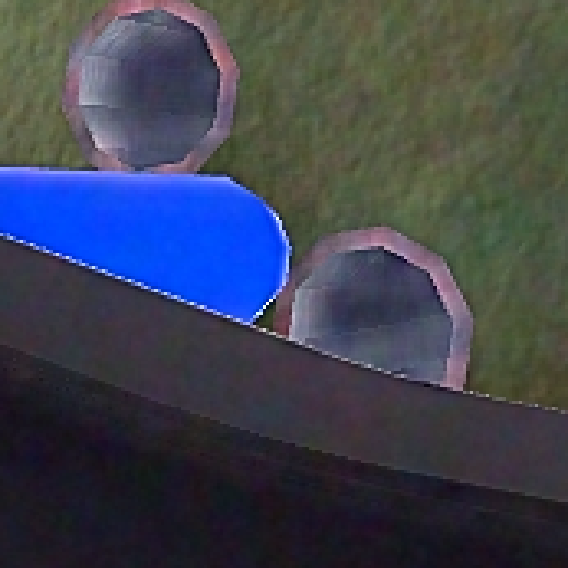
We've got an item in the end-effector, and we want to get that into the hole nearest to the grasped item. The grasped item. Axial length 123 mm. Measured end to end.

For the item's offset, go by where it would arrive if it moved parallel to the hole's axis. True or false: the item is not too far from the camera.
False
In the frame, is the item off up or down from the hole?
up
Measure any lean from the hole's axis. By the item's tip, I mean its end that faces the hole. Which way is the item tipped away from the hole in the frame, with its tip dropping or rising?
dropping
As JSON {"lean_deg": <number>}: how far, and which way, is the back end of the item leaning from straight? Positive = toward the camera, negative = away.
{"lean_deg": -15}
